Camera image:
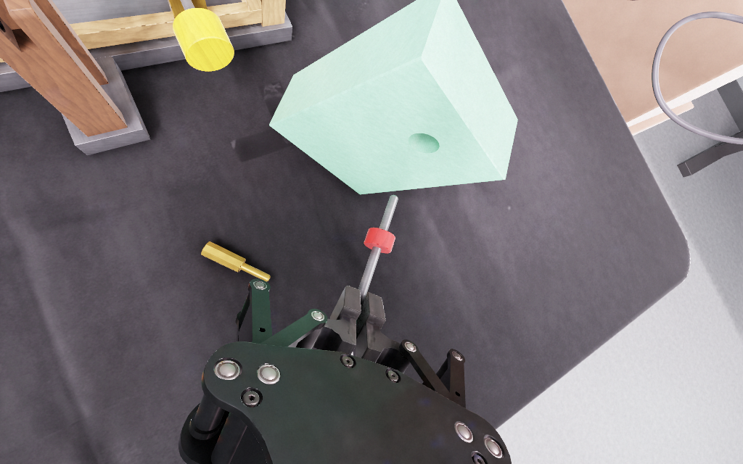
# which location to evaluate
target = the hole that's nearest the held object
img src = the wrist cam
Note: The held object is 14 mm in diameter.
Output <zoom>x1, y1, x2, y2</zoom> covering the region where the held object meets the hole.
<zoom>300, 100, 500, 300</zoom>
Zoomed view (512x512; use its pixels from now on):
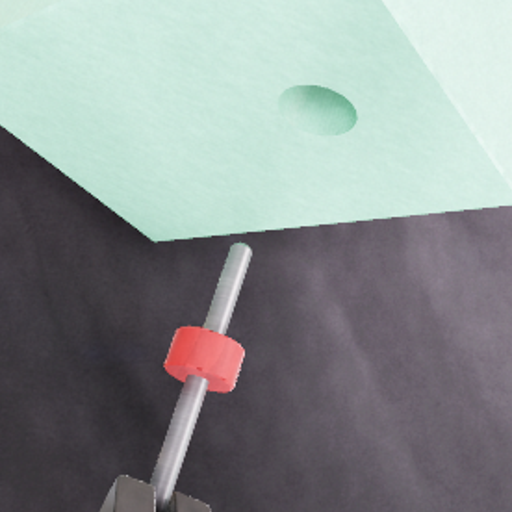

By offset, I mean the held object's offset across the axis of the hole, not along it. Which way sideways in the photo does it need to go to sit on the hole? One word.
right

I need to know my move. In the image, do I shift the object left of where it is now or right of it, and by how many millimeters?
Right of it, 6 mm

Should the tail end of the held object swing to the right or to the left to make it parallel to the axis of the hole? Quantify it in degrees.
Right, 1 deg

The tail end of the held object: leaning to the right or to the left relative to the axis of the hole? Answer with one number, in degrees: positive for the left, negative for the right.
1

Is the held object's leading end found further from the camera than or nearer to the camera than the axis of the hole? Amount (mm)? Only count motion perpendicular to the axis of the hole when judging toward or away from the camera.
Further, 5 mm

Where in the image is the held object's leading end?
(242,246)

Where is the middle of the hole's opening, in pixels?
(316,111)

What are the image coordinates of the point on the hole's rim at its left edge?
(277,99)

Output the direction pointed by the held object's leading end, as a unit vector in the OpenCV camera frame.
[0.32, -0.91, 0.28]

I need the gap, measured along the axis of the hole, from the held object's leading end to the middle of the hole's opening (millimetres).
32 mm

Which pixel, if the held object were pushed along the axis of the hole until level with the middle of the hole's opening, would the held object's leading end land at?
(284,115)

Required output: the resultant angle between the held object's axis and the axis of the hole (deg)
1 deg
